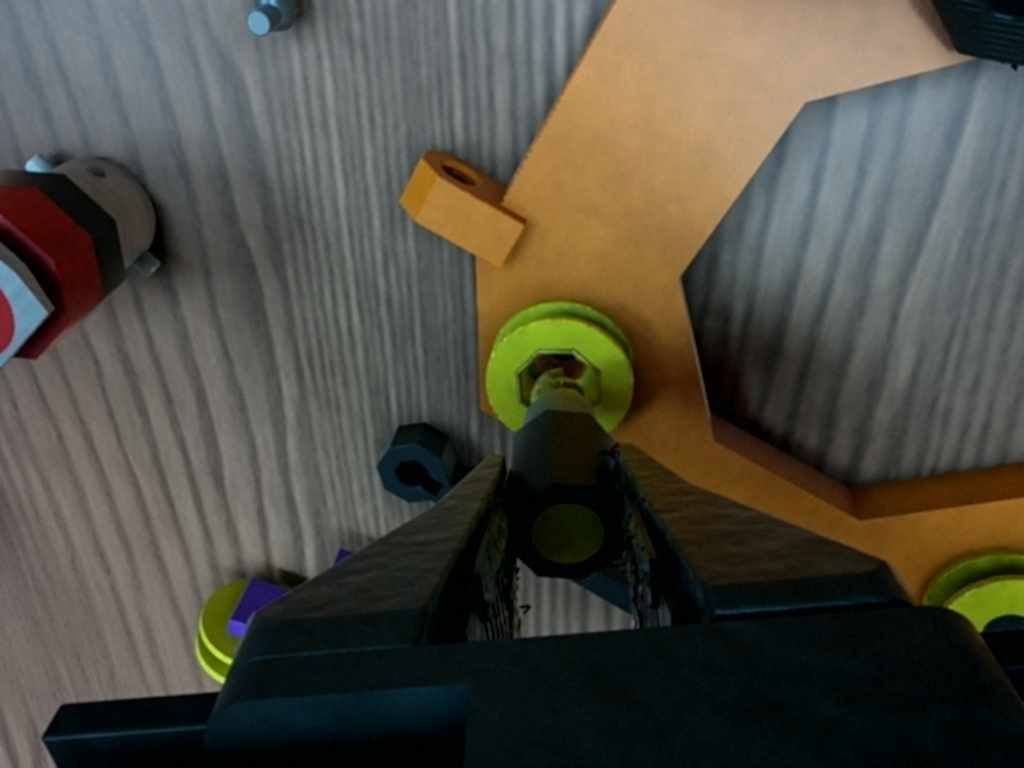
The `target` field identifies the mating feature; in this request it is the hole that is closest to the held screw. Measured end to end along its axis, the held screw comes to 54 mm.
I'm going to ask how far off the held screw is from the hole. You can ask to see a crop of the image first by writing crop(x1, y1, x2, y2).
crop(440, 310, 660, 530)
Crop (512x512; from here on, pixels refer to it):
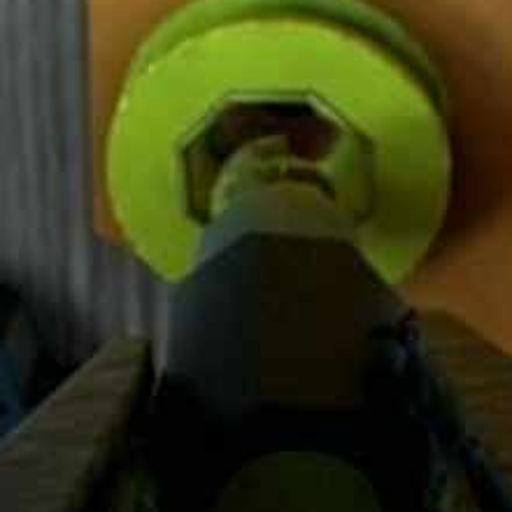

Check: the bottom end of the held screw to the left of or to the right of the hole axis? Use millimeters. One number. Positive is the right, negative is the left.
-0.2

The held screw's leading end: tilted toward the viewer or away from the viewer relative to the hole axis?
Away

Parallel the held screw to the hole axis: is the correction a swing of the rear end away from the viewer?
Yes
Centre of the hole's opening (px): [276, 180]

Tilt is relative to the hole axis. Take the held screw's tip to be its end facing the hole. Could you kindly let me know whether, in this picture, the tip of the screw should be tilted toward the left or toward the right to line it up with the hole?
The tip should be tilted toward the right.
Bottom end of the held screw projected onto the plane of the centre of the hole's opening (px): [274, 180]
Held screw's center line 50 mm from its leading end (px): [295, 493]
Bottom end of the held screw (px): [273, 186]
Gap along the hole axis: 1.3 mm
